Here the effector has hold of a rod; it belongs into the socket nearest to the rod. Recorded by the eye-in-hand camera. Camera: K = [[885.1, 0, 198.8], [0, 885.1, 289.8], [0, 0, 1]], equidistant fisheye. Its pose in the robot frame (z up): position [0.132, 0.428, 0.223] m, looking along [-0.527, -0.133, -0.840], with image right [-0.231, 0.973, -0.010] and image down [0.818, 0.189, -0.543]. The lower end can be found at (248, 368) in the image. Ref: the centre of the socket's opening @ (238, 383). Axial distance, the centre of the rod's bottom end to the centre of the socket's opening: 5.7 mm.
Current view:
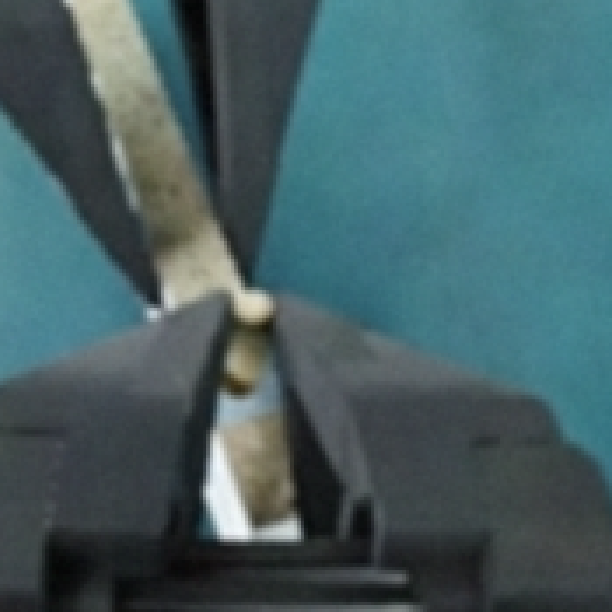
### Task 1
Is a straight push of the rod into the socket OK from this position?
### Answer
No. Shift the rod 2 mm left and 1 mm closer to the camera. Then push it straight in.

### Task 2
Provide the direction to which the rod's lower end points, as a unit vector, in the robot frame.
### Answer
[-0.01, -0.01, -1.00]

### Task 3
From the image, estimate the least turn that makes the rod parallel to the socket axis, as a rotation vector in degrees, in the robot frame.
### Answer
[0, -1, 0]
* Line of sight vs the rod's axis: 27°
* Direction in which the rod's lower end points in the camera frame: [0.00, 0.53, 0.85]
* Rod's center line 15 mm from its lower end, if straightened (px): (251, 332)
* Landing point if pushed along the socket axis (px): (247, 380)
